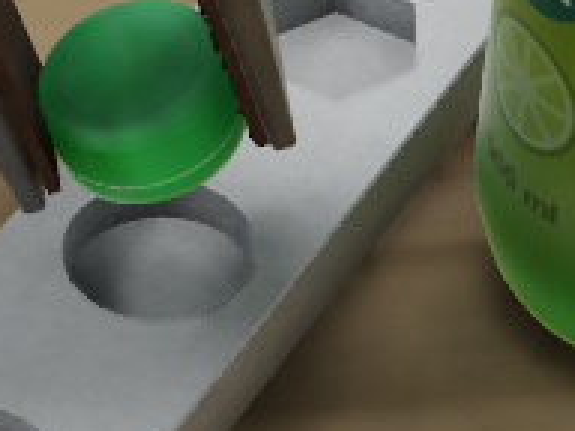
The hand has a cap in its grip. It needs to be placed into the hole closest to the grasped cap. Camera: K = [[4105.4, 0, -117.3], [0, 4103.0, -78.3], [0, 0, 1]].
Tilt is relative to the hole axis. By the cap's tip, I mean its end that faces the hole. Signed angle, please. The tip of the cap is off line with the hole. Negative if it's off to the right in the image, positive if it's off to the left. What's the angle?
-13.5°
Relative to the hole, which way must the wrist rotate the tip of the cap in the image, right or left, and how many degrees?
Left, 13.5 degrees
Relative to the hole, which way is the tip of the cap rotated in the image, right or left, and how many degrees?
Right, 13.5 degrees
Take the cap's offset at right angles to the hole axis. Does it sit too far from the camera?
No.
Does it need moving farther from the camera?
Yes.
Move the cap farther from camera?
Yes
